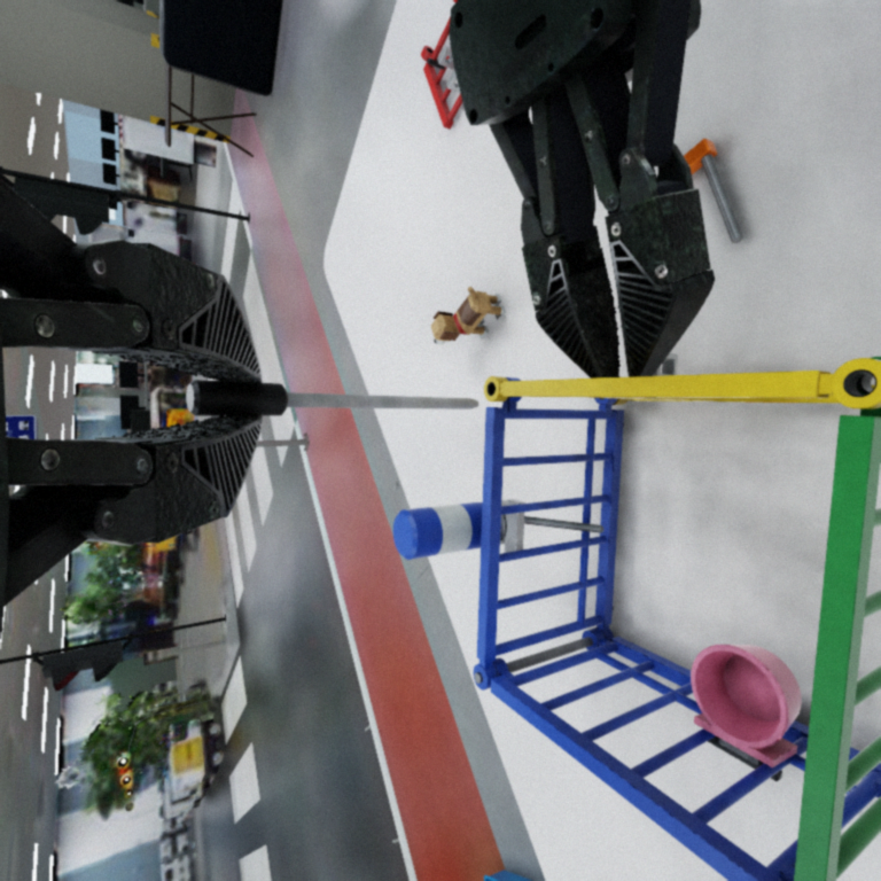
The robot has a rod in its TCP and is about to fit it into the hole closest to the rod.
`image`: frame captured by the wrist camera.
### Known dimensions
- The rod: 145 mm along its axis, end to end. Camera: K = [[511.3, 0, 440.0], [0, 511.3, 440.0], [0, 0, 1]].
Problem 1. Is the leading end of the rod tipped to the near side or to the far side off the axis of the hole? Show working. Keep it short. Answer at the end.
If it were straight, the rod would be seen about 54° from end-on
It's seen about 45° from end-on
Its back end leans 54 - 45 = 9° to the near side, so its leading end points to the far side
Answer: far side
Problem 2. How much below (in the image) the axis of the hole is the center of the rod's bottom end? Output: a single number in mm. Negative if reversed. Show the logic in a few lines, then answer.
Leading end at [476, 403], hole at [491, 388]
Gap along the axis ≈ 8.5 mm
Pushed straight in, it lands at [489, 404]
Its miss has a component of 15.3 px toward the bottom of the picture
Scale that way ≈ 1.82 px/mm
Offset = 15.3 / 1.82 = 8.4 mm
Answer: 8.4
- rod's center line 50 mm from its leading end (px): [402, 402]
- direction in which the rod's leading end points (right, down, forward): [0.76, -0.03, 0.65]
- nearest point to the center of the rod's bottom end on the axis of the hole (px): [478, 388]
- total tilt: 9°
